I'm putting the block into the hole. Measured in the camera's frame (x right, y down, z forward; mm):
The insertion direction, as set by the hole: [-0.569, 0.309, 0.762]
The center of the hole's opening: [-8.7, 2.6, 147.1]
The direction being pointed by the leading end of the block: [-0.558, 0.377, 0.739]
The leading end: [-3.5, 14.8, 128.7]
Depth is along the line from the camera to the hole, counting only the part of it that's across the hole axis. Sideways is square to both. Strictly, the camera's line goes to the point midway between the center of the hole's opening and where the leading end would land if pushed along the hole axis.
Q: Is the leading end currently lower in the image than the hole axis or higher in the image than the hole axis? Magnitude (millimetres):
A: 14 mm lower
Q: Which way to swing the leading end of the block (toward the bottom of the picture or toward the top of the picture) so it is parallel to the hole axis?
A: up
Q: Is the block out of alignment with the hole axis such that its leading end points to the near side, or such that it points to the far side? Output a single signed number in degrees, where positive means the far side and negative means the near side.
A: -1.7
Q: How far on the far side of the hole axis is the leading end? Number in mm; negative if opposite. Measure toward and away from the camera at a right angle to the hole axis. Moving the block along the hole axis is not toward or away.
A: -12
